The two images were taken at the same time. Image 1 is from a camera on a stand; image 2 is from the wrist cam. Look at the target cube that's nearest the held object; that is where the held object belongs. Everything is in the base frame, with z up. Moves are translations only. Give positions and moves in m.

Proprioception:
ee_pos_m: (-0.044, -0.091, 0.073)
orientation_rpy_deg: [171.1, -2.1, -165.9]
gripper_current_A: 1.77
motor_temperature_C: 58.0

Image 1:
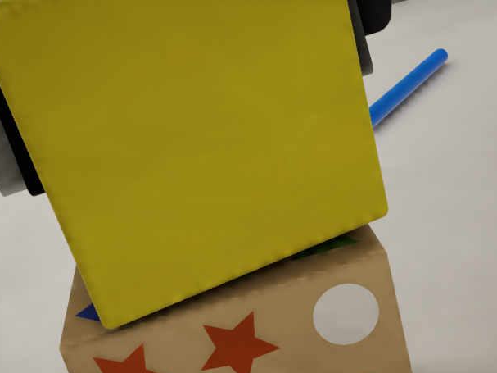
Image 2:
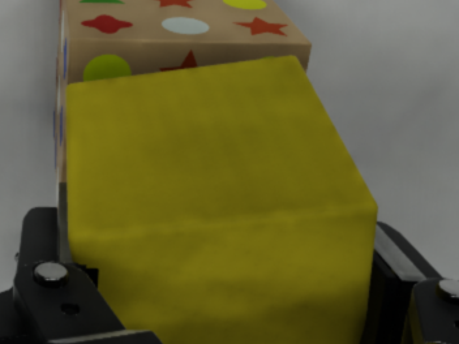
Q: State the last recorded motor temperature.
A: 58.0 C

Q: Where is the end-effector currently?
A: (-0.044, -0.091, 0.073)

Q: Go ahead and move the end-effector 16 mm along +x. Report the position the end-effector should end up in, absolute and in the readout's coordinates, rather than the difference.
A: (-0.028, -0.091, 0.073)

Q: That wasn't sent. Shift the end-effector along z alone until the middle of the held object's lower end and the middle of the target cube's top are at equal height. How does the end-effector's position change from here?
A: (0.000, 0.000, -0.004)
